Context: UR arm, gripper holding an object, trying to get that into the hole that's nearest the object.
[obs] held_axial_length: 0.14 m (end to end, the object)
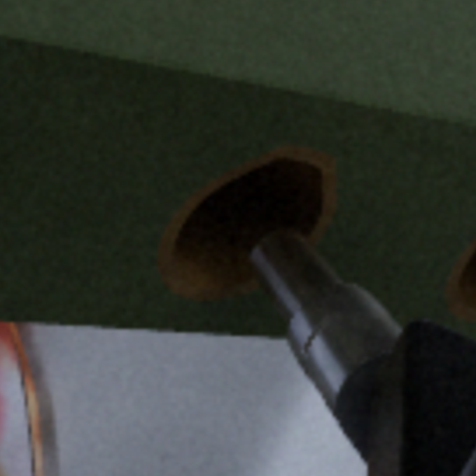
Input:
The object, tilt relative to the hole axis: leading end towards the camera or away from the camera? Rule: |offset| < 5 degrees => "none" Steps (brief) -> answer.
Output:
If it were straight, the object would be seen about 55° from end-on
It's seen about 43° from end-on
Its tail end leans 55 - 43 = 12° towards the camera, so its leading end points away from the camera
So: Away
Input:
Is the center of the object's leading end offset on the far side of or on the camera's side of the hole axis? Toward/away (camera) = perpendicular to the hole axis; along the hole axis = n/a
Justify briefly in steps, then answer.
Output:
Leading end at x=277, y=254, hole at x=252, y=224
Gap along the axis ≈ 2.9 mm
Pushed straight in, it lands at x=262, y=233
Its miss has a component of 13.1 px away from the camera
Scale that way ≈ 6.3 px/mm
Offset = 13.1 / 6.3 = 2.1 mm
So: Far side
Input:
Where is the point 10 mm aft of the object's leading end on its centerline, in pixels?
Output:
x=325, y=314
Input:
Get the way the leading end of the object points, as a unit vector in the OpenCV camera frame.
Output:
[-0.51, -0.54, 0.67]
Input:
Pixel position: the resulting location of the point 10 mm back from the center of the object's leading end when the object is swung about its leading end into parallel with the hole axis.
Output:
x=330, y=329
